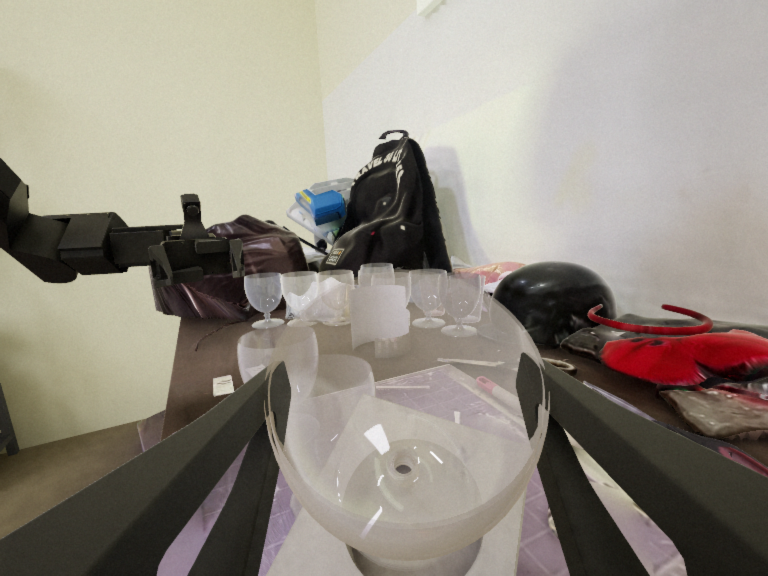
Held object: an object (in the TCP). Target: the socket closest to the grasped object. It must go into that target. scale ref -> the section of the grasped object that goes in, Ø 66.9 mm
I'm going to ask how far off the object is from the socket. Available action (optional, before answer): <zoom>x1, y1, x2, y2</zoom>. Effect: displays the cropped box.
<zoom>230, 176, 630, 576</zoom>
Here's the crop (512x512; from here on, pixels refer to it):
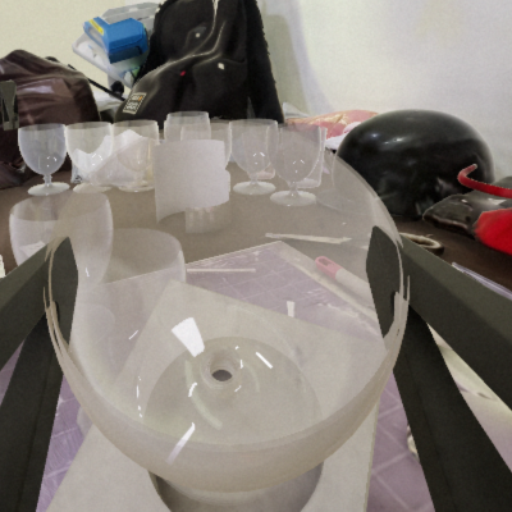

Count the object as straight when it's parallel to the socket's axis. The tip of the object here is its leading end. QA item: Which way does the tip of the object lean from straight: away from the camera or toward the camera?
The tip leans 8° away from the camera.

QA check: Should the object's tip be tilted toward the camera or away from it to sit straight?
The tip should be tilted 8° toward the camera.

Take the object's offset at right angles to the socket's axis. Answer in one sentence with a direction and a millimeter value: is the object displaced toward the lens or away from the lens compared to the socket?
It is displaced 7.1 mm away from the lens.

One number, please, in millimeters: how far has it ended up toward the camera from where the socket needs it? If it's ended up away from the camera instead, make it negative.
-7.1 mm

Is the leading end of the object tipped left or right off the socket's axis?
left

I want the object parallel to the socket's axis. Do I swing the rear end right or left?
left

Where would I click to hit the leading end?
(222, 391)

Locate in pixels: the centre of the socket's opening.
(232, 423)

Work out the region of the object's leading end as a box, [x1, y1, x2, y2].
[132, 304, 313, 505]

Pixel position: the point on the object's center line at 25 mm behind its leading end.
(222, 370)

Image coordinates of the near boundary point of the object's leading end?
(238, 505)

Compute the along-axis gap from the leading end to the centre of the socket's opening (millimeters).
11.3

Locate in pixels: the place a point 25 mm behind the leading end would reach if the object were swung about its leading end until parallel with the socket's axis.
(216, 359)

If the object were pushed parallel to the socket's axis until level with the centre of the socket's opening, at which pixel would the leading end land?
(224, 404)
